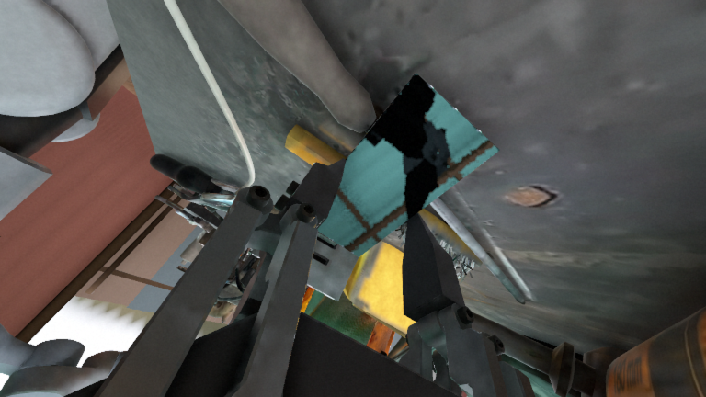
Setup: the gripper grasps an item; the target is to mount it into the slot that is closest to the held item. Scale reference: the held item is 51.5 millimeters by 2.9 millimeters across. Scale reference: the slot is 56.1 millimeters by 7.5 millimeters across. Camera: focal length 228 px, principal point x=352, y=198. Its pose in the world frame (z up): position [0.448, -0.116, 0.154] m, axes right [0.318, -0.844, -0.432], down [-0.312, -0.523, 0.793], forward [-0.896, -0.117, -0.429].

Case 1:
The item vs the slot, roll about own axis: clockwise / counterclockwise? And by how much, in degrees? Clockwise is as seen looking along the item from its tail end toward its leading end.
Counterclockwise, 1°

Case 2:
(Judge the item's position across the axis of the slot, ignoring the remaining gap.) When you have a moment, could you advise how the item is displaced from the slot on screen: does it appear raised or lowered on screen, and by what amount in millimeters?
Lowered, 2.4 mm

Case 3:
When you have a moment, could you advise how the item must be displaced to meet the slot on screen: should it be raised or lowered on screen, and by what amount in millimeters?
Raised, 2.4 mm

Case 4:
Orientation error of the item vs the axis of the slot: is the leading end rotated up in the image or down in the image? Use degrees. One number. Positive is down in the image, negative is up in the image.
22

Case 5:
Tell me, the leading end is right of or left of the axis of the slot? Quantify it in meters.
Right, 0.0016 m

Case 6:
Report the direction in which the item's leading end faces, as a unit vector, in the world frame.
[-0.88, 0.11, 0.47]

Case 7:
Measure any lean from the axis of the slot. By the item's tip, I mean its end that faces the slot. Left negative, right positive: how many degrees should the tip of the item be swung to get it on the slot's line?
18°

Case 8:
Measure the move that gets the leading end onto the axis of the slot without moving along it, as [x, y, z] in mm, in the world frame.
[0.0, 2.5, -1.4]

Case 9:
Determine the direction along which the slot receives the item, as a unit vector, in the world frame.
[-1.00, 0.00, 0.00]

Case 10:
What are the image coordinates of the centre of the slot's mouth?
x=306, y=250

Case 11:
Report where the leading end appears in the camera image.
x=330, y=237

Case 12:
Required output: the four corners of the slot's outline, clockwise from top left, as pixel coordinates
x=287, y=235, x=329, y=259, x=326, y=265, x=283, y=241

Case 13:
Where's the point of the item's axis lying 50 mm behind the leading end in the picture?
x=374, y=194

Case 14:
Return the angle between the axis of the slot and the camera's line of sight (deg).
10°

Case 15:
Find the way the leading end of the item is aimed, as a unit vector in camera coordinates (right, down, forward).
[-0.57, 0.59, 0.57]

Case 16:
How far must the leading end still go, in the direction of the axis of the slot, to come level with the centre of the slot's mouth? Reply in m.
Unclear when looking along the axis: roughly 0.1060 to 0.1340 m. A look from the side would help.

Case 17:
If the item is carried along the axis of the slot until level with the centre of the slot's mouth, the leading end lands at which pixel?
x=308, y=252

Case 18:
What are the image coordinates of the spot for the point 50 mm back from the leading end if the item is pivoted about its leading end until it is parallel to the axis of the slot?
x=352, y=221
